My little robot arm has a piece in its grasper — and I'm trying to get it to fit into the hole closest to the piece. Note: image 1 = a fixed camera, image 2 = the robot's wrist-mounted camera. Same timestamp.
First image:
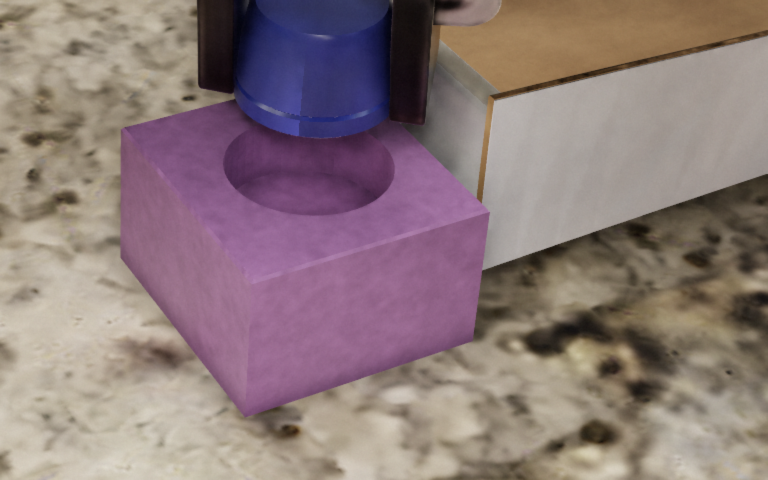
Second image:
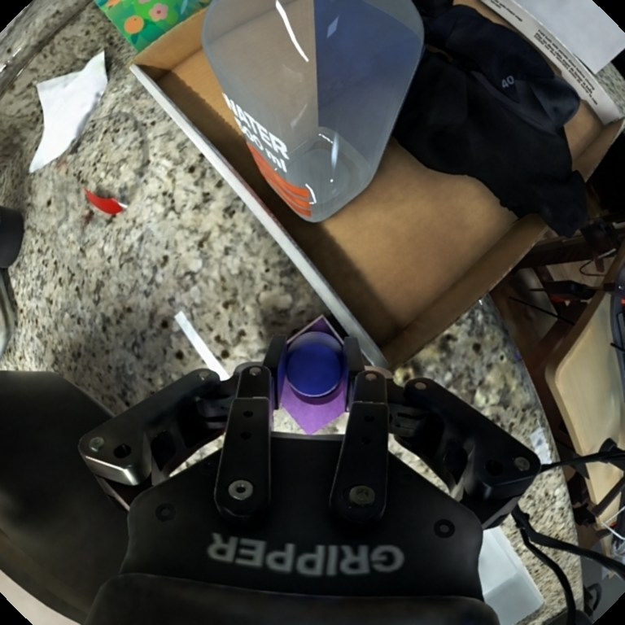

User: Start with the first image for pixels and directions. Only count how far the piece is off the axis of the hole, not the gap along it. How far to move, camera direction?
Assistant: 13 mm toward the camera.
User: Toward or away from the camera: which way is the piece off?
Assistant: Away from the camera
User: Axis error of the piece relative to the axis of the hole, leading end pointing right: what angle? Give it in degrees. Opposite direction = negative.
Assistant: 0
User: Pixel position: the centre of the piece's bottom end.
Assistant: (315, 95)
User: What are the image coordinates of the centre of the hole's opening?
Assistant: (309, 164)
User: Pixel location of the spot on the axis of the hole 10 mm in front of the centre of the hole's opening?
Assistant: (312, 121)
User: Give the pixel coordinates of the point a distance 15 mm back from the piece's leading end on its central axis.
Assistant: (319, 29)
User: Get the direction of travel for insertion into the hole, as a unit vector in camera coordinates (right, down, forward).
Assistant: [-0.08, 0.80, 0.60]
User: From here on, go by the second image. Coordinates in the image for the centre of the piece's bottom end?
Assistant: (315, 360)
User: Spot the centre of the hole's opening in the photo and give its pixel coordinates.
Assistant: (317, 378)
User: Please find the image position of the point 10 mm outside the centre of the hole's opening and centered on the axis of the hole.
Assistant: (316, 383)
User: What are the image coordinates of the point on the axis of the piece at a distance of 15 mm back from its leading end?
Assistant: (314, 367)
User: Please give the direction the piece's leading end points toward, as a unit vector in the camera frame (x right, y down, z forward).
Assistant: [0.04, -0.06, 1.00]
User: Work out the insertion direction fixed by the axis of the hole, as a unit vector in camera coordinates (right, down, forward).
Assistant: [0.04, -0.05, 1.00]
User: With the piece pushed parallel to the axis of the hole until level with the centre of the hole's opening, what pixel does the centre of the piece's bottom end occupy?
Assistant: (315, 357)
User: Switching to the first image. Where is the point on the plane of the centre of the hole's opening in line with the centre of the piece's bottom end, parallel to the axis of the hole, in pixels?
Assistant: (313, 128)
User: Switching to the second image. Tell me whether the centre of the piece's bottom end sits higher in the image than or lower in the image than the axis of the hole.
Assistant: Higher
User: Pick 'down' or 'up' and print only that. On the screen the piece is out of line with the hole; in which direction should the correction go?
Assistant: down
